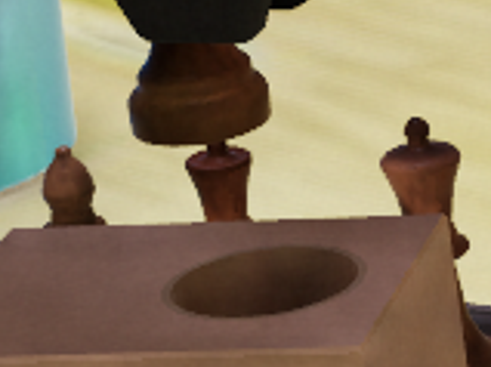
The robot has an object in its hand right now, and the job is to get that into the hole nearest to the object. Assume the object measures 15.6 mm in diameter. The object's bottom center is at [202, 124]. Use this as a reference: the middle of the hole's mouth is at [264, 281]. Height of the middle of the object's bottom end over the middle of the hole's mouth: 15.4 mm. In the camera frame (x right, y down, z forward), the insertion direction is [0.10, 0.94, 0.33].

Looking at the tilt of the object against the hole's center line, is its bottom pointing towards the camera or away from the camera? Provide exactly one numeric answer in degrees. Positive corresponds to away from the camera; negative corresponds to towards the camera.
-1
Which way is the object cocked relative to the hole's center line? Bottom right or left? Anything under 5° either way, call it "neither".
neither
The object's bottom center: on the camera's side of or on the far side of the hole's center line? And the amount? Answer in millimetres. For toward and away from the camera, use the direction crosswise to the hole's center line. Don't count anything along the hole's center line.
10.4 mm to the far side
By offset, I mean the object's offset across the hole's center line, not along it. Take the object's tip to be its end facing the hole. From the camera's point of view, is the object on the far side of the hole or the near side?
The far side
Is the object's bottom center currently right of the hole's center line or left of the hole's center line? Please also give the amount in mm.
4.3 mm left
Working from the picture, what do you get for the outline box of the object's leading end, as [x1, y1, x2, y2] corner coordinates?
[132, 101, 272, 148]
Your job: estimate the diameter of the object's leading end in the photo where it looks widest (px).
142
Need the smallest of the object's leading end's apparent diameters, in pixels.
42
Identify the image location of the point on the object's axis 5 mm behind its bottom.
[195, 81]
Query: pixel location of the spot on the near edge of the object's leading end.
[205, 146]
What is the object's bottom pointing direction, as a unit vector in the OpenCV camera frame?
[0.11, 0.94, 0.31]
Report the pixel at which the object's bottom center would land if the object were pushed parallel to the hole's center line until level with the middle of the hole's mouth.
[221, 255]
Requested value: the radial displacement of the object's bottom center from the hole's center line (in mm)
11.3
